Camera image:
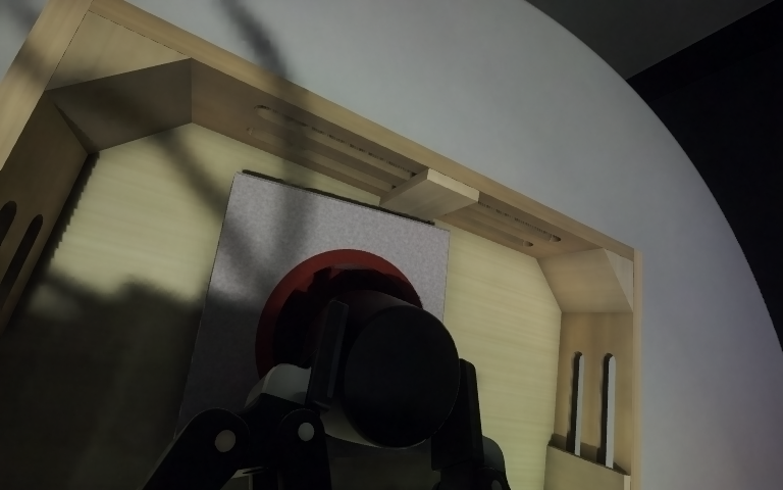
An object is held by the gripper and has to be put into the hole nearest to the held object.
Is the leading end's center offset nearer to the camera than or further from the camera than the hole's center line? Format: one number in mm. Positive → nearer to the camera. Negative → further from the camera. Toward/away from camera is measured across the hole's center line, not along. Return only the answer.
-7.6

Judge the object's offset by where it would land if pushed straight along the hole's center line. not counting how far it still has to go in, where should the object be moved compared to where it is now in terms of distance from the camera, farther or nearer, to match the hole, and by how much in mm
nearer, 7.6 mm
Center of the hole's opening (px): (351, 339)
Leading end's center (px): (363, 361)
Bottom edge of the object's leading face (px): (344, 439)
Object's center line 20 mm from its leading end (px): (383, 368)
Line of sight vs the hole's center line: 22°
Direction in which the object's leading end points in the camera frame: [-0.45, 0.15, 0.88]
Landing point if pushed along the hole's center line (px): (362, 361)
